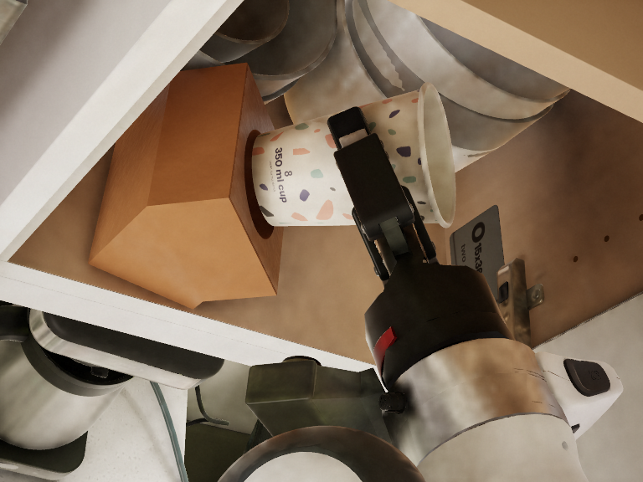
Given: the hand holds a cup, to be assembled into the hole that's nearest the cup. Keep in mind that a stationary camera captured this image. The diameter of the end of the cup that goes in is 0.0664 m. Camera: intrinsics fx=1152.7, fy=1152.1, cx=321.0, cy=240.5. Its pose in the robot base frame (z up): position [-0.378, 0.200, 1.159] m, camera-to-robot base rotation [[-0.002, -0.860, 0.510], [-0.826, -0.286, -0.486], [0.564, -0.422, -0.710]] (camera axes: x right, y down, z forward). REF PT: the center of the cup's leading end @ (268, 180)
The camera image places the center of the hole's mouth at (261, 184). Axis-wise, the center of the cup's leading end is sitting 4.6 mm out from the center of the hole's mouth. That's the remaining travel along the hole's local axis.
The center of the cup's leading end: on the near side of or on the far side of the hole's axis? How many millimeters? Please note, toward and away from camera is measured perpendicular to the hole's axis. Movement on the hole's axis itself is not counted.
Unclear from this view: somewhere between 5.0 mm to the near side and 5.0 mm to the far side. A closer look or another angle would help.
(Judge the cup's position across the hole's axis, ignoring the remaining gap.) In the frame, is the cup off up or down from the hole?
up
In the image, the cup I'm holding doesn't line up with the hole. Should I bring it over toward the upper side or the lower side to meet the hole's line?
lower
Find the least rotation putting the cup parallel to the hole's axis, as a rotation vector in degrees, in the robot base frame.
[4, 0, 0]
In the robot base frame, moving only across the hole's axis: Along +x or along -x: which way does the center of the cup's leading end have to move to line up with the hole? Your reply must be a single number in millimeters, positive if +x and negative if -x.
-3.4
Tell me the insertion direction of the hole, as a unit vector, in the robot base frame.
[0.04, 0.67, -0.75]
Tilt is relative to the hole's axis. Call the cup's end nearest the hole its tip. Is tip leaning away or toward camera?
away
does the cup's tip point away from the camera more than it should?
yes
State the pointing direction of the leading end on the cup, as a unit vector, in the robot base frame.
[0.05, 0.61, -0.79]
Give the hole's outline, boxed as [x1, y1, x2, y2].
[244, 129, 276, 238]
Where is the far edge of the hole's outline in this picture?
(275, 182)
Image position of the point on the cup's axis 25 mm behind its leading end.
(306, 174)
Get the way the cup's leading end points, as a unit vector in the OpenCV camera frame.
[-0.95, 0.12, 0.29]
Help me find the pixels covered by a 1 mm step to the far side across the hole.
0.4
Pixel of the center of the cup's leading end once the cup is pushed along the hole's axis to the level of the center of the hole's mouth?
(261, 180)
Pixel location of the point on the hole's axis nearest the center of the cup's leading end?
(268, 183)
